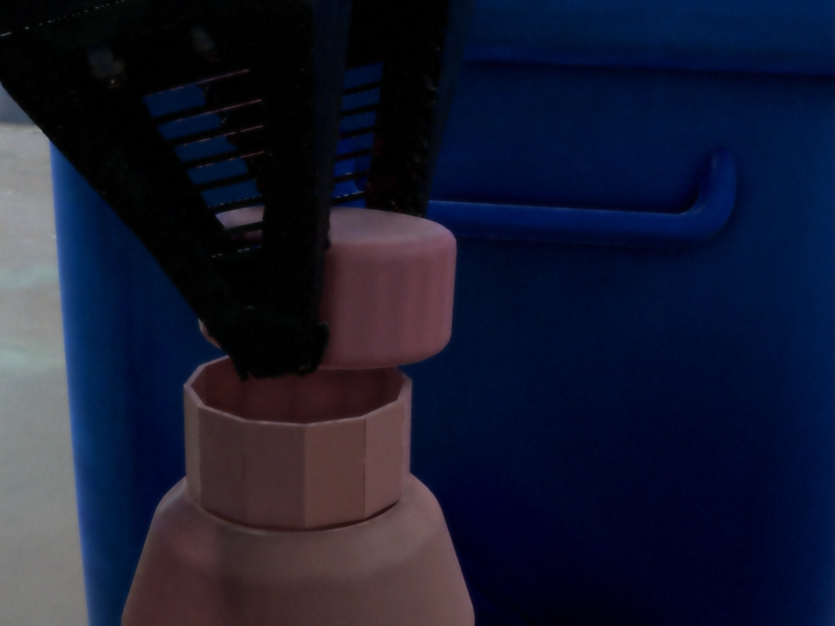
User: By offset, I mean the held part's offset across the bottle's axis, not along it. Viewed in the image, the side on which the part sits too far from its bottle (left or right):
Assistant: Right
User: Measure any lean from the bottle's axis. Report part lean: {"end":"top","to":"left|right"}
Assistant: {"end":"top","to":"right"}
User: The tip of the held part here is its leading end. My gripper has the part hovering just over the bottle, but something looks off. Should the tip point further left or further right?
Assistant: Further right.
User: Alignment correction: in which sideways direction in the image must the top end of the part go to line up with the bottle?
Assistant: Left
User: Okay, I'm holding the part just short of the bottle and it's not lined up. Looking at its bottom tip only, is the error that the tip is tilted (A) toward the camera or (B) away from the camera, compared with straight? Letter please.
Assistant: A
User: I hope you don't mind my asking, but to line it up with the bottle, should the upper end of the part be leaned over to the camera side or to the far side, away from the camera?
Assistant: Camera side
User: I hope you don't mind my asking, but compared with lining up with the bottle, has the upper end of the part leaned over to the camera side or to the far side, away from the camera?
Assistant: Far side
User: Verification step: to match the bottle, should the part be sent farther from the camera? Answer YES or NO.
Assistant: NO
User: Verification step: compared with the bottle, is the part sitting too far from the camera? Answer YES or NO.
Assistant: YES
